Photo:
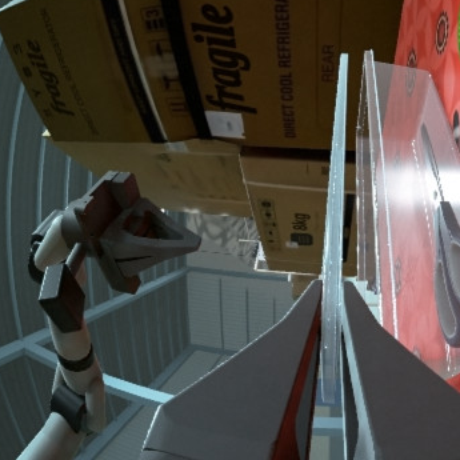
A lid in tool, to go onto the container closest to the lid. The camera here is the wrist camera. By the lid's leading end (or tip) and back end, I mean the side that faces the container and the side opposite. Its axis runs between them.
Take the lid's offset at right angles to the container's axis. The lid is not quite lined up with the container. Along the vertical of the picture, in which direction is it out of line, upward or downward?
Upward
